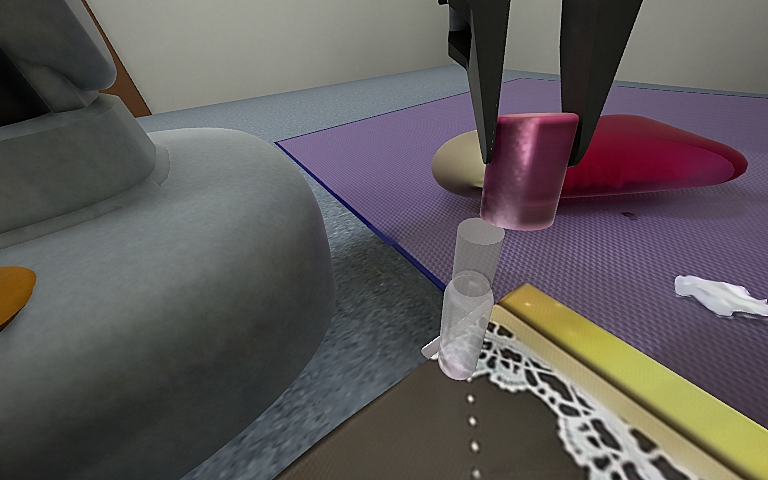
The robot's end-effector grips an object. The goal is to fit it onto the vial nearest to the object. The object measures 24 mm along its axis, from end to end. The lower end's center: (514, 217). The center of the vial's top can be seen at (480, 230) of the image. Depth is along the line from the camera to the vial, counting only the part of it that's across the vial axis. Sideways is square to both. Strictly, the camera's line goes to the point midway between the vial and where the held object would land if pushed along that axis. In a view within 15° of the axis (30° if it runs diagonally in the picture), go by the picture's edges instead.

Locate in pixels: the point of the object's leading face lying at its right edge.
(553, 221)
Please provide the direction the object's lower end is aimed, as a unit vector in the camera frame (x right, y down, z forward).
[0.04, 0.90, 0.44]
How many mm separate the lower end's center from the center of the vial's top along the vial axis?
6.2 mm
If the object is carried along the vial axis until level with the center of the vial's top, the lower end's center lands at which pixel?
(509, 236)
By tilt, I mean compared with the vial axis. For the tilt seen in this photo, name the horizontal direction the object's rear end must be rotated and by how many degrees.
Right, 3°
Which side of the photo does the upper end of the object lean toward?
The left.
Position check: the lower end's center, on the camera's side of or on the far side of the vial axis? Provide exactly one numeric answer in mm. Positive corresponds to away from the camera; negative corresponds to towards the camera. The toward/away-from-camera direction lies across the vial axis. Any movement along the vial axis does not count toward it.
-0.4
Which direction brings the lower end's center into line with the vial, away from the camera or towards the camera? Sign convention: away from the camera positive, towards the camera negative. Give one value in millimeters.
0.4
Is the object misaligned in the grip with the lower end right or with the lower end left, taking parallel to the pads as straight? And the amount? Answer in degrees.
1° right
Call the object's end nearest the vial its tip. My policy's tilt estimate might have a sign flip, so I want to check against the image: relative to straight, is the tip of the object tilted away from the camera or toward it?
The tip is tilted toward the camera.
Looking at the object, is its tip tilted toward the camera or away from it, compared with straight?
toward
